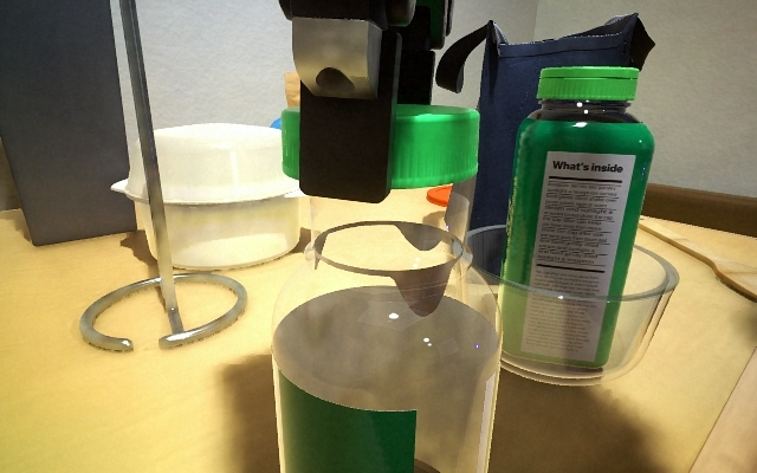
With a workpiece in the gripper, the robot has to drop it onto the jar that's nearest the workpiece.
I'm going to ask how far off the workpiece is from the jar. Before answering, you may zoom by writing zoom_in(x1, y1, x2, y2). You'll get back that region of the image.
zoom_in(160, 30, 540, 410)
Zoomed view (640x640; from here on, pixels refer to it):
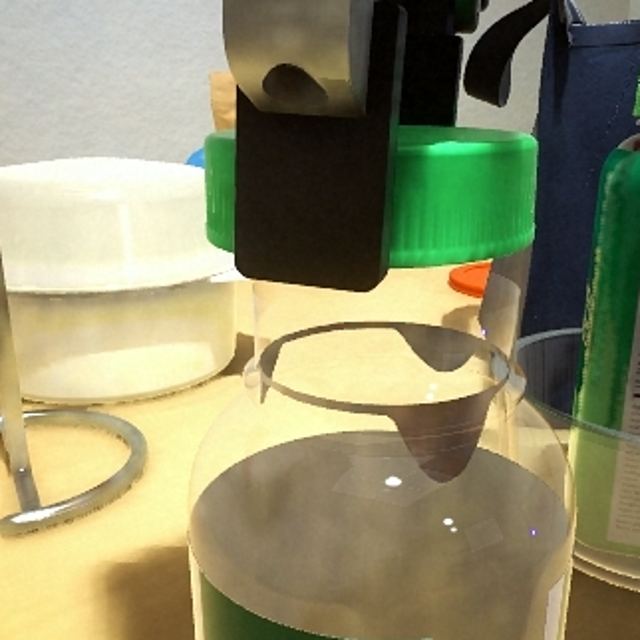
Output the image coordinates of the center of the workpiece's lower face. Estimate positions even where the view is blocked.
(370, 231)
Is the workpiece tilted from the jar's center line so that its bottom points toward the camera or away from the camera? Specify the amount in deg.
away, 1.1°
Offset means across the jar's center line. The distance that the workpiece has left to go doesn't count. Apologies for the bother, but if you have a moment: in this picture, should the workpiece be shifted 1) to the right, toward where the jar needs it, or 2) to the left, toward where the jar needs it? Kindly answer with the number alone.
1
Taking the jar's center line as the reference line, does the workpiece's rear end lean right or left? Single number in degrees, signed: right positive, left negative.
-0.5
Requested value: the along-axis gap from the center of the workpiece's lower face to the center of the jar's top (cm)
2.70 cm
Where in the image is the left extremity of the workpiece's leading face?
(210, 230)
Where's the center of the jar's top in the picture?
(383, 366)
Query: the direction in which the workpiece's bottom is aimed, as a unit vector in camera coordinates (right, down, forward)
[-0.01, 0.94, 0.34]
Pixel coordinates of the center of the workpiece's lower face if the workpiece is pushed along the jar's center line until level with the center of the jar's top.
(367, 367)
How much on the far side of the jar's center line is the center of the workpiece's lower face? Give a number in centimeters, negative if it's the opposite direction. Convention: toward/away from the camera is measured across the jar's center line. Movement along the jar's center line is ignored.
-0.08
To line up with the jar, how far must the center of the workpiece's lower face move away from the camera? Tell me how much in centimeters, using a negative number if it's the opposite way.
+0.08
